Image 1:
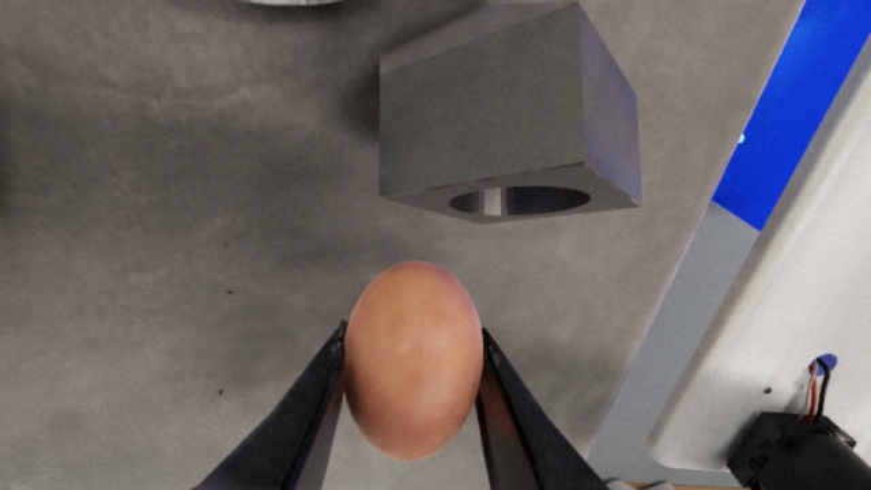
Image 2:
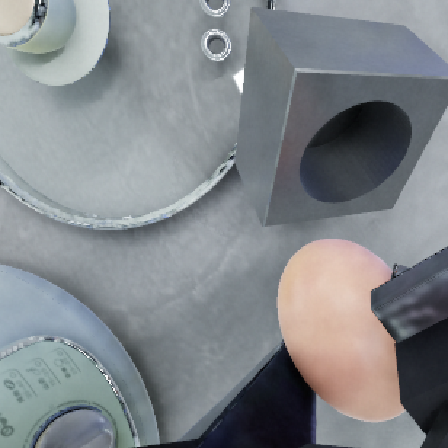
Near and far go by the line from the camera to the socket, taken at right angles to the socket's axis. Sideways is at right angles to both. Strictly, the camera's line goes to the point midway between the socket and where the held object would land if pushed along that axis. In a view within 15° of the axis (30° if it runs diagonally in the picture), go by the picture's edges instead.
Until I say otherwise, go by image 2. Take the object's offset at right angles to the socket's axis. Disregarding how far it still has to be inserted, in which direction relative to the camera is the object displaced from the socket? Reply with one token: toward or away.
away
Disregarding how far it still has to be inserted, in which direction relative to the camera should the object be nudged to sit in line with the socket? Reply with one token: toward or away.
toward
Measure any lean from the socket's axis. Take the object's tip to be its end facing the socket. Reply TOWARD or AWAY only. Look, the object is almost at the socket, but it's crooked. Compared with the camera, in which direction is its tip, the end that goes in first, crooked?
TOWARD
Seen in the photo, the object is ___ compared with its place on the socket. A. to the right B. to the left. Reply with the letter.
B
